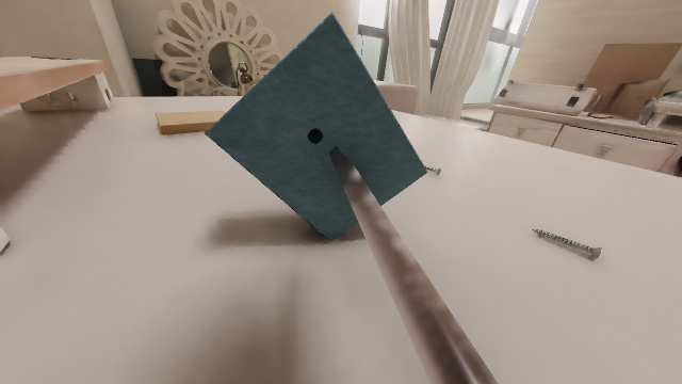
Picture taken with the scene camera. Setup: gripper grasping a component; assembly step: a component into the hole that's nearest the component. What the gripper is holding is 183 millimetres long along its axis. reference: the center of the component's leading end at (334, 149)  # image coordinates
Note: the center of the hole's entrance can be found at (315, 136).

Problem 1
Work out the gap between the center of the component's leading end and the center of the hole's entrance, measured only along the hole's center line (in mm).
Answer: 14.7
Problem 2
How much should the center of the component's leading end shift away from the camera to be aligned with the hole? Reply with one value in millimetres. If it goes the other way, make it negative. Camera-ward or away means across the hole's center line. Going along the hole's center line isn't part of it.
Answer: -2.0
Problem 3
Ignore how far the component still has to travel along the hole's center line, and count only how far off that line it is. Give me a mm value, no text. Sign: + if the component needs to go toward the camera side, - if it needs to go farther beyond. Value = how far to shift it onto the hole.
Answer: 2.0
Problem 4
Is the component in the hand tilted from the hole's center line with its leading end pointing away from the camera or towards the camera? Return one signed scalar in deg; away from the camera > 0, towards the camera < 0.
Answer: 1
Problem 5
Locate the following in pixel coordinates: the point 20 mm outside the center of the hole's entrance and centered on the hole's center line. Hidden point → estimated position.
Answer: (320, 154)
